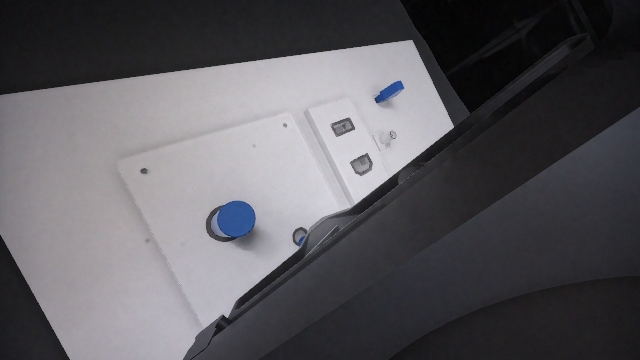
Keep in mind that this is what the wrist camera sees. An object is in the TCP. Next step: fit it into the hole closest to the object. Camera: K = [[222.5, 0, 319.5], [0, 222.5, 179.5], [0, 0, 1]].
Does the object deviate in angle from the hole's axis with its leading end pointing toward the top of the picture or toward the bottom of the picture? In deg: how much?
Can't tell exactly from this view: probably between 0.0 degrees and 48.0 degrees down. A closer look or another angle would help.
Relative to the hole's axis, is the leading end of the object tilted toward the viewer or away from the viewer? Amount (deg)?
Hard to tell from this view: probably between 18.0 degrees toward and 30.0 degrees away. I'd look again from closer, or from another side.
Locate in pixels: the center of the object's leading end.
(303, 243)
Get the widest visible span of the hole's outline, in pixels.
13 px
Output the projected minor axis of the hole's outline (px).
12 px
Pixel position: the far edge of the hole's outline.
(306, 237)
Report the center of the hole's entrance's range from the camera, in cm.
15.8 cm
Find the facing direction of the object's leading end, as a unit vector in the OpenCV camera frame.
[-0.60, 0.38, 0.70]
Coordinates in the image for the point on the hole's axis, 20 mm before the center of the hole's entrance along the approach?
(314, 237)
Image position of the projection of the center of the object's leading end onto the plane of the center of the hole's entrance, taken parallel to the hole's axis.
(300, 243)
